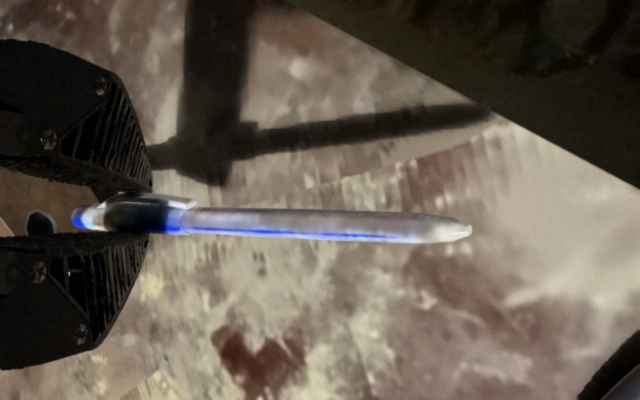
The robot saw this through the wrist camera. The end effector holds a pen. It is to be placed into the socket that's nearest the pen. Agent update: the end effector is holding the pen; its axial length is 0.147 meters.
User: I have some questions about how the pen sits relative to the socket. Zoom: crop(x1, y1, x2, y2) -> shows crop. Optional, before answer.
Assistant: crop(0, 140, 180, 320)
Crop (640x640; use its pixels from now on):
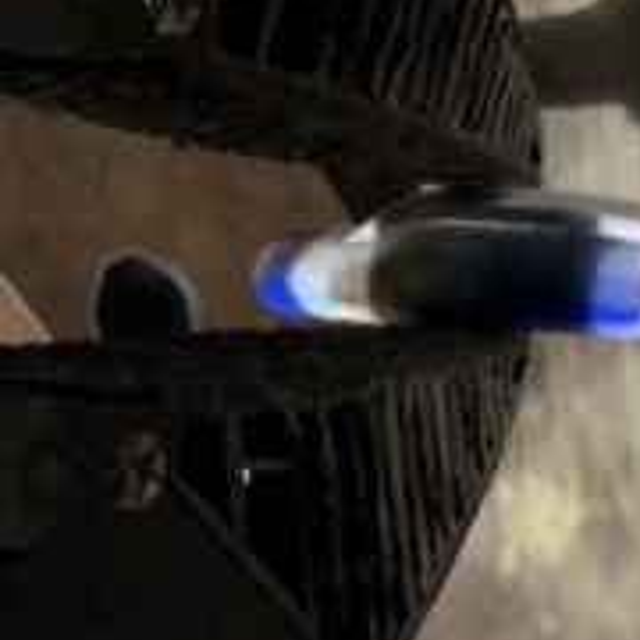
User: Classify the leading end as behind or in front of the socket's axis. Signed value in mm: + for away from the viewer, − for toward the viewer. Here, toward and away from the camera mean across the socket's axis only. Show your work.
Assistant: Leading end at [286, 269], socket at [146, 310]
Gap along the axis ≈ 19.0 mm
Pushed straight in, it lands at [172, 313]
Its miss has a component of 22.5 px away from the viewer
Scale that way ≈ 8.56 px/mm
Offset = 22.5 / 8.56 = 2.6 mm
Answer: 2.6
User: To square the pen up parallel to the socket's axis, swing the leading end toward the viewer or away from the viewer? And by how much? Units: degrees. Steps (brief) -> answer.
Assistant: Leading end at [286, 269]
30 mm back along its center line: [467, 277]
If it were straight, that would be at [489, 191]
The difference has a component of 44.3 px toward the viewer
At about 8.26 px/mm, that's 44.3 / 8.26 = 5.4 mm
Its tail end leans asin(5.4 / 30) = 10° that way, so its leading end points away from the viewer
Answer: toward, 10 degrees
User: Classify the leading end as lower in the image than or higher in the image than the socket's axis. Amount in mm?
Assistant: lower, 1.2 mm
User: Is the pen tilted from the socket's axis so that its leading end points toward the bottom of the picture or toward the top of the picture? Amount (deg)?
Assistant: up, 13 degrees
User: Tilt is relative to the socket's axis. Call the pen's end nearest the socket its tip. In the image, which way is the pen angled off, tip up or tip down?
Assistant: Tip up
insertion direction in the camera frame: [-0.82, 0.25, 0.51]
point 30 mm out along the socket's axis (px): [331, 238]
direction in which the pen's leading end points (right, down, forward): [-0.79, -0.01, 0.61]
